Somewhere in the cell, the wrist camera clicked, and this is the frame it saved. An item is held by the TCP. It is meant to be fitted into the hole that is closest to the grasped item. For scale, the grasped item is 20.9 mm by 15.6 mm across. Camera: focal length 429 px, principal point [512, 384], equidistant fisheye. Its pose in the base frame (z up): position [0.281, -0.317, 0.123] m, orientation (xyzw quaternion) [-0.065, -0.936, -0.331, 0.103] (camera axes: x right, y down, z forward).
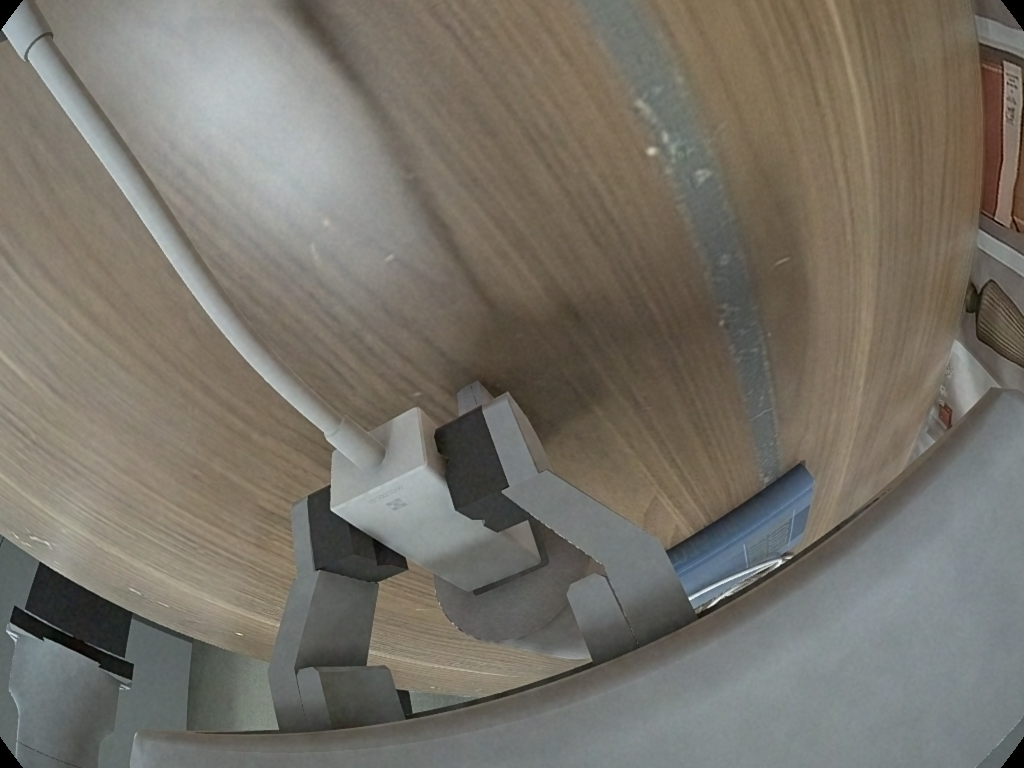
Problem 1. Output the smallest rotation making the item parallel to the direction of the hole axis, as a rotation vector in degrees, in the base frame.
[2, 1, 6]

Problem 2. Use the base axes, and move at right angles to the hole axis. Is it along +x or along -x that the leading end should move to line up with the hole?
-x

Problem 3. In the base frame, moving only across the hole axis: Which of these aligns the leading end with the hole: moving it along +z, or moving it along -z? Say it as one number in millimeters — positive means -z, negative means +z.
0.5

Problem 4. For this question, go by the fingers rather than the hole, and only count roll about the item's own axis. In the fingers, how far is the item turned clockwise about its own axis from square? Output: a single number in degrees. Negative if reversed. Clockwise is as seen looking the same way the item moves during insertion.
1

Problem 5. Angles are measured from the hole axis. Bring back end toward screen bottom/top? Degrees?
Toward screen bottom, 3°

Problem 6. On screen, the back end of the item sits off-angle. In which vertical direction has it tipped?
Up

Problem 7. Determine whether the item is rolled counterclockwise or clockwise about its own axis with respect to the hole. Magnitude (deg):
1 degree counterclockwise

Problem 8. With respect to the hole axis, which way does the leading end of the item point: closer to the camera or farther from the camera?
farther

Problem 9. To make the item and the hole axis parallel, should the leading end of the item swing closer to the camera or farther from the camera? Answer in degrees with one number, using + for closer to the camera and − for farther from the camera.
6
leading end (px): [497, 552]
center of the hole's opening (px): [503, 552]
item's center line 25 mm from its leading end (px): [445, 514]
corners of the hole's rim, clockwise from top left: [463, 541], [532, 506], [550, 563], [474, 596]
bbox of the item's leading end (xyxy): [456, 510, 542, 593]
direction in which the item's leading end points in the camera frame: [0.41, 0.62, 0.67]
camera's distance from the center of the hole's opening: 11.3 cm
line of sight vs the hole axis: 37 degrees
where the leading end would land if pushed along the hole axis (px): [501, 554]
